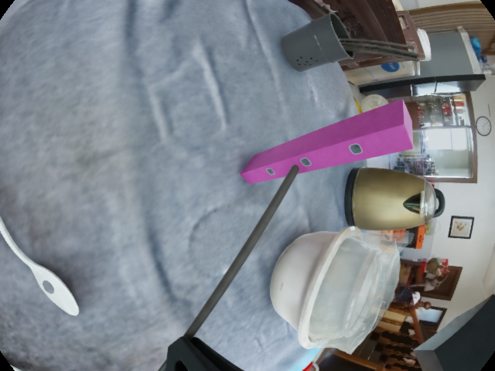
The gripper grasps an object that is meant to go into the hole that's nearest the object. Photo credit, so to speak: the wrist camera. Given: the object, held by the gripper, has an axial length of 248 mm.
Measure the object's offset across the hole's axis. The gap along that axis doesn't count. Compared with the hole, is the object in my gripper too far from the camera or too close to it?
It's too close to the camera.

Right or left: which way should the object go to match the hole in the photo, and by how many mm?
Right, 5 mm

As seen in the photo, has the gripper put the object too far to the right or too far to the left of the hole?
It has put it too far to the left.

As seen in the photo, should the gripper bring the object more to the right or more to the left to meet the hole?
It should bring it more to the right.
